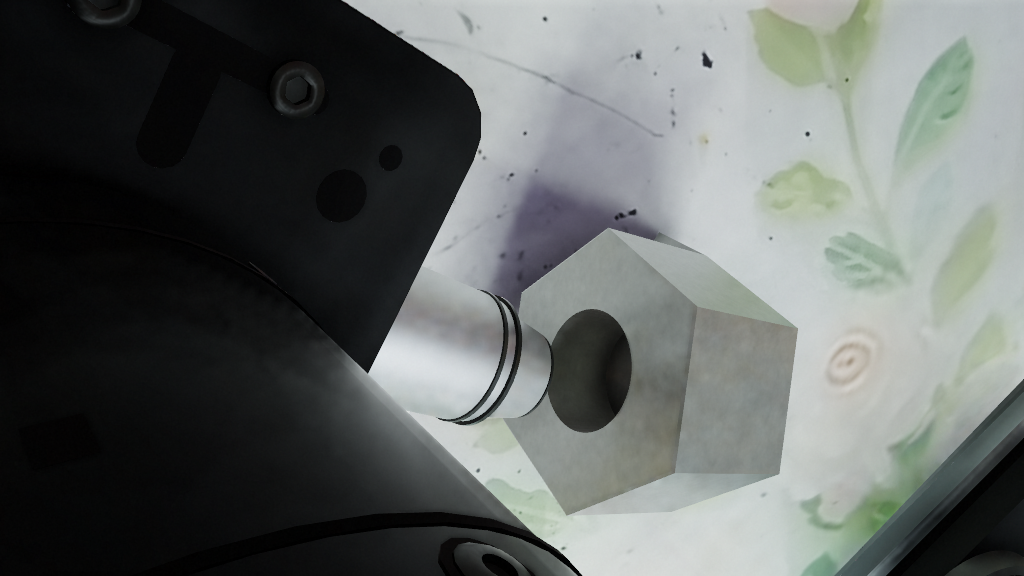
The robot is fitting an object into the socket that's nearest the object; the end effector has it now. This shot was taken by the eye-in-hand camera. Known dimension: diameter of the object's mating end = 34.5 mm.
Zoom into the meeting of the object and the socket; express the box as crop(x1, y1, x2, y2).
crop(310, 60, 740, 490)
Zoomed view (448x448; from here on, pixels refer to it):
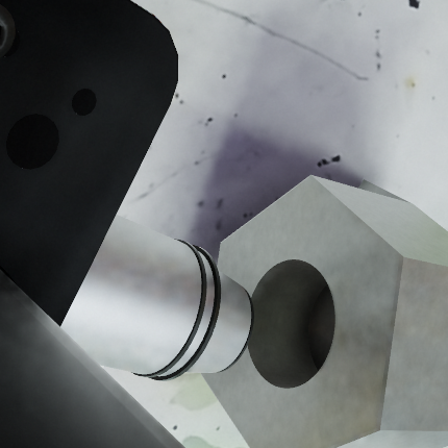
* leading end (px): [222, 327]
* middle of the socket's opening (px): [287, 323]
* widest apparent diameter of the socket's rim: 129 px
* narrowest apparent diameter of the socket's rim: 89 px
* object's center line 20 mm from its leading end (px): [162, 308]
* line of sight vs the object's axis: 51°
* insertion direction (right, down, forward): [0.79, 0.15, 0.60]
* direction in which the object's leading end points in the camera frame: [0.75, 0.31, 0.59]

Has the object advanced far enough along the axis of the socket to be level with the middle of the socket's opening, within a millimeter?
no
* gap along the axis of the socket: 21 mm
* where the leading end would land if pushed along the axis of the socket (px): [280, 333]

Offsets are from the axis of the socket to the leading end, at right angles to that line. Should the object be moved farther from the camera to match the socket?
No

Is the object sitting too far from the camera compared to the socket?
Yes

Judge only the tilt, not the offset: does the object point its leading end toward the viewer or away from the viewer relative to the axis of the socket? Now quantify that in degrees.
1° away

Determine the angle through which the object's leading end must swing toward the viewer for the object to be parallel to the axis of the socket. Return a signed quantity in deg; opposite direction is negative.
1

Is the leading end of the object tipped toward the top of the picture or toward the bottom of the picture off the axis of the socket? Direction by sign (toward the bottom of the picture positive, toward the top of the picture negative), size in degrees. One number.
9
